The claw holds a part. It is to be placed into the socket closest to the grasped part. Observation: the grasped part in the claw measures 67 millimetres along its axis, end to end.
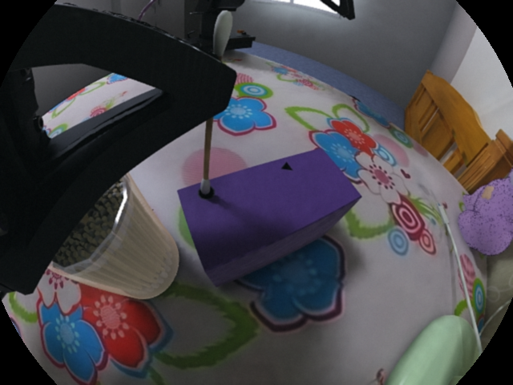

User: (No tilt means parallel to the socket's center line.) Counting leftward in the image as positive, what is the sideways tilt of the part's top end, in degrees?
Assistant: -7°

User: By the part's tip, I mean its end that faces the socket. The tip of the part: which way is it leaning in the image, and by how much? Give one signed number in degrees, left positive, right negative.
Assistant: 7°

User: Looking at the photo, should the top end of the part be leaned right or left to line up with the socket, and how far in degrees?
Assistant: Left, 7°

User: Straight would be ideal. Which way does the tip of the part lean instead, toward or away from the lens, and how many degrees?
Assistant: Toward the lens, 3°

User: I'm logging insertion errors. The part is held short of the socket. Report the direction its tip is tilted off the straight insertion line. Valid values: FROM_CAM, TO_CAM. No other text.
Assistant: TO_CAM
